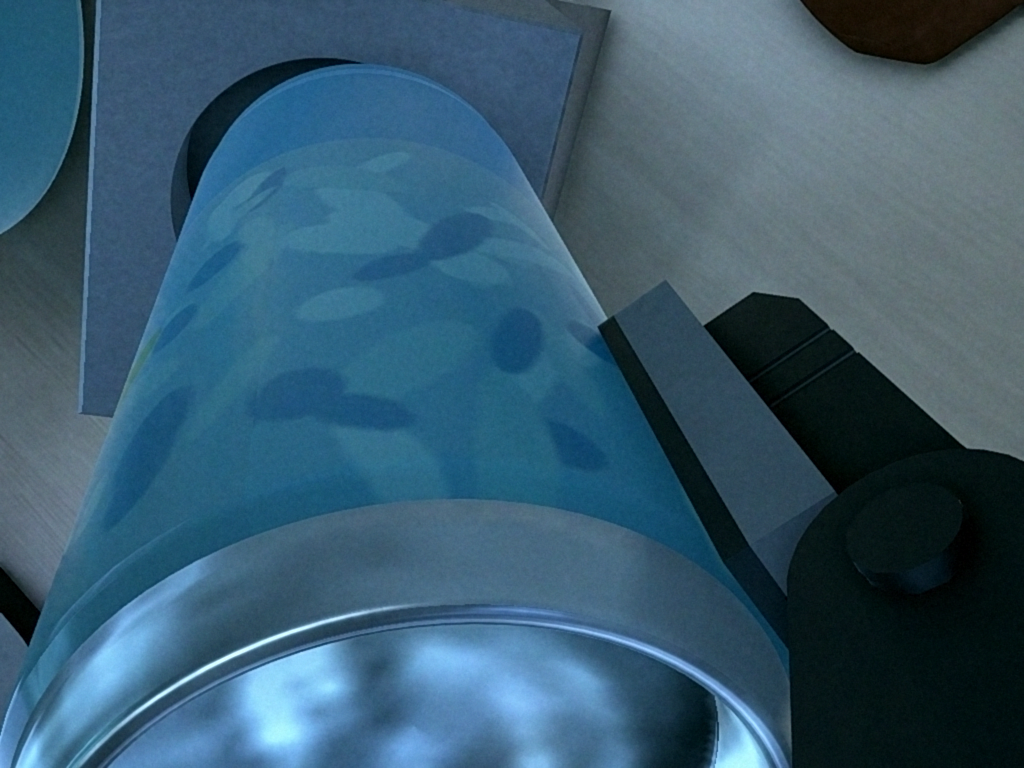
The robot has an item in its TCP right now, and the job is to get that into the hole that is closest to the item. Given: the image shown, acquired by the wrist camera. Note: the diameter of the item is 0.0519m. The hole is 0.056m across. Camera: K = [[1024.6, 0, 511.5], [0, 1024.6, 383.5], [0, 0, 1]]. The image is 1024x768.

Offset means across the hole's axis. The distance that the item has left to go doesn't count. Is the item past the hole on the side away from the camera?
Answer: No

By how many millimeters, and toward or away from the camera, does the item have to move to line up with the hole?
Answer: 7 mm away from the camera.

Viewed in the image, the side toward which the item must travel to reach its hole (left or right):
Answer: Left

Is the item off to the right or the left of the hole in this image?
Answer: The right

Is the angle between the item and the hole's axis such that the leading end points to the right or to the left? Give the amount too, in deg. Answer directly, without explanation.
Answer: Left, 1°

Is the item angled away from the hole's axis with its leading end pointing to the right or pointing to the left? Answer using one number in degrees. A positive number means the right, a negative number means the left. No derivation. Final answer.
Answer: -1

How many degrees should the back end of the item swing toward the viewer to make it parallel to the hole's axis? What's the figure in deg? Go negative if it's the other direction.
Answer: 0
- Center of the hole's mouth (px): [329, 215]
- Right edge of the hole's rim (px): [481, 215]
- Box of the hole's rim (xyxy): [171, 57, 481, 351]
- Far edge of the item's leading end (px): [367, 367]
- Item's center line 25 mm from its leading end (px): [371, 286]
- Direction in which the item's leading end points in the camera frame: [-0.16, -0.47, 0.87]
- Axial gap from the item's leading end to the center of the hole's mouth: 2.5 cm
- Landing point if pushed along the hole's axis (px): [362, 180]
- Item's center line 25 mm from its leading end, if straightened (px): [370, 285]
